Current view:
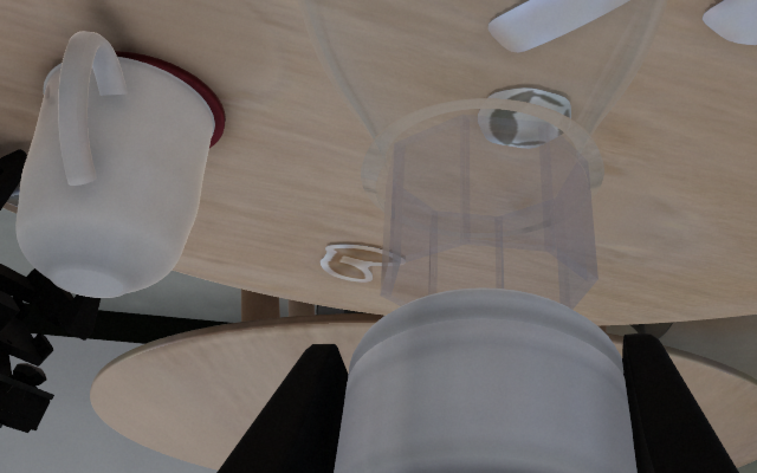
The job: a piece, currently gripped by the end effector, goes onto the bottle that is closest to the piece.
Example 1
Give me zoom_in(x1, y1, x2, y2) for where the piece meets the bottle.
zoom_in(310, 53, 730, 473)
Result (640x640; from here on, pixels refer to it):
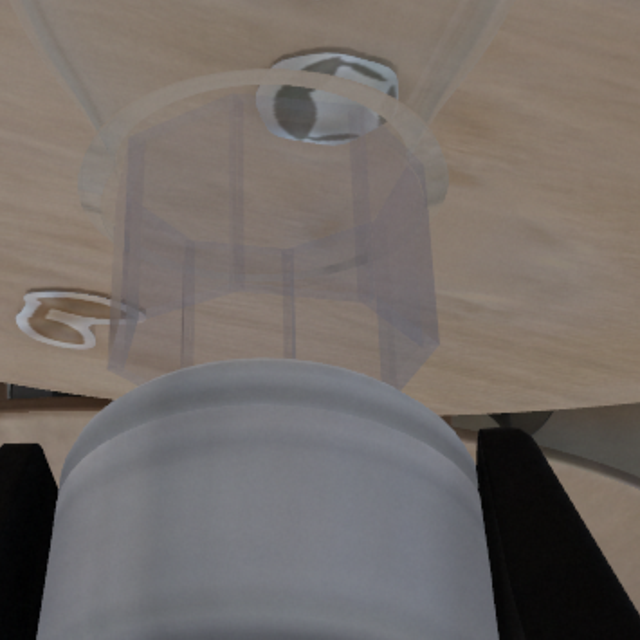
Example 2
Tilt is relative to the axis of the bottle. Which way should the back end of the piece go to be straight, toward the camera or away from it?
Away from the camera, by 15.6°.
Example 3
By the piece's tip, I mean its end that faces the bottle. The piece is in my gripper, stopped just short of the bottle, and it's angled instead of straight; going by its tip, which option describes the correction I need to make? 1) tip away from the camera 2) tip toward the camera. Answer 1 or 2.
2
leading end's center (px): (266, 472)
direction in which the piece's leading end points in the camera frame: [0.09, -0.73, 0.68]
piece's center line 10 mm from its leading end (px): (266, 585)
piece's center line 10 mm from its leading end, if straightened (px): (268, 598)
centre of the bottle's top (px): (266, 357)
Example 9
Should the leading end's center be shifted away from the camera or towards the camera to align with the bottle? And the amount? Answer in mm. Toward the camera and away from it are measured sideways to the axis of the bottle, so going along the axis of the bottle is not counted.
1.8 mm towards
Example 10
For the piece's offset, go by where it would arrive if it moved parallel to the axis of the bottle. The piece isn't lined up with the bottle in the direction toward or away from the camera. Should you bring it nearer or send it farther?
Nearer
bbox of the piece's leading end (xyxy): [71, 346, 470, 571]
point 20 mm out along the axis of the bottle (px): (270, 604)
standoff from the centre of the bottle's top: 9.1 mm
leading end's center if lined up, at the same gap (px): (268, 464)
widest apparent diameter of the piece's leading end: 399 px
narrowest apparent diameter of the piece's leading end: 225 px
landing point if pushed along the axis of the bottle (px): (265, 366)
